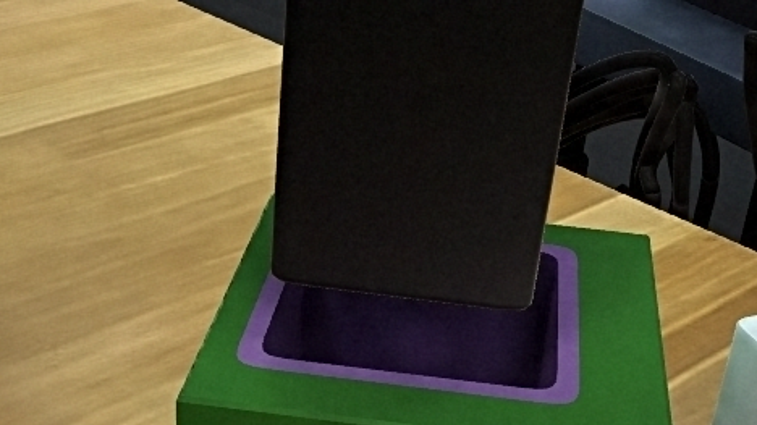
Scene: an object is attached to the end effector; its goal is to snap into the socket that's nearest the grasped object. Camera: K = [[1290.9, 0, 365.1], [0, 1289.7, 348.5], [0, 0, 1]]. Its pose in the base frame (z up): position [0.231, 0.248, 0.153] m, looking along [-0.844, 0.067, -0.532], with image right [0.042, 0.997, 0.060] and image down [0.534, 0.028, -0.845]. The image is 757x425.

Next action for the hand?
Swing the object's top 3° closer to the camera, pivoting on its leading end. Move the object 2.5 mm right. Then push it straight in.
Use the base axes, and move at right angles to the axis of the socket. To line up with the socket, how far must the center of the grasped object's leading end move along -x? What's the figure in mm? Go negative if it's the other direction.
-1.2
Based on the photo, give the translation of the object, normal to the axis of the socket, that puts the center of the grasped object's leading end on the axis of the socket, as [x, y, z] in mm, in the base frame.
[1.2, 2.4, 0.0]
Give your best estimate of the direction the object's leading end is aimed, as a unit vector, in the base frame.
[0.04, -0.03, -1.00]
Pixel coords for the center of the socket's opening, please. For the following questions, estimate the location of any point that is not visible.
(420, 300)
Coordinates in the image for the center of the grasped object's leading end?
(407, 248)
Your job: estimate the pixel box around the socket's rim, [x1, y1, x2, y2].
[257, 224, 558, 392]
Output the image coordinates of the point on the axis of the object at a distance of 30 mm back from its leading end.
(430, 44)
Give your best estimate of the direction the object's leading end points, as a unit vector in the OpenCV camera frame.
[-0.09, 0.86, 0.49]
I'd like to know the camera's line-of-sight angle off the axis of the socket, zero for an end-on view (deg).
60°
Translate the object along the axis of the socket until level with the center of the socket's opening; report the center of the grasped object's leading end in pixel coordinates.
(403, 295)
